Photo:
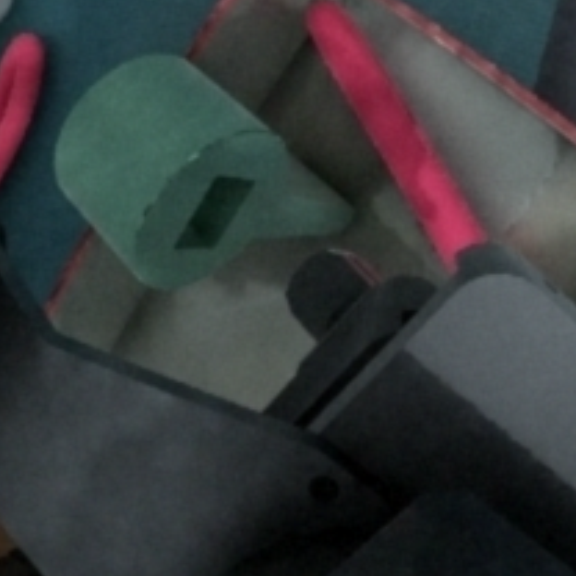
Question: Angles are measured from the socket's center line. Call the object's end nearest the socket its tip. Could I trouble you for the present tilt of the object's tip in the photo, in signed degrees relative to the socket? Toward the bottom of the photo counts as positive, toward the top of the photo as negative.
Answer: -4°

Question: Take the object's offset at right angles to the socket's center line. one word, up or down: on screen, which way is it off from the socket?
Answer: up

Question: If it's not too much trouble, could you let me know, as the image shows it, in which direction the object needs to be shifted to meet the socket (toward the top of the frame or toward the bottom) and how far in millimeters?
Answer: Toward the bottom of the frame, 8 mm
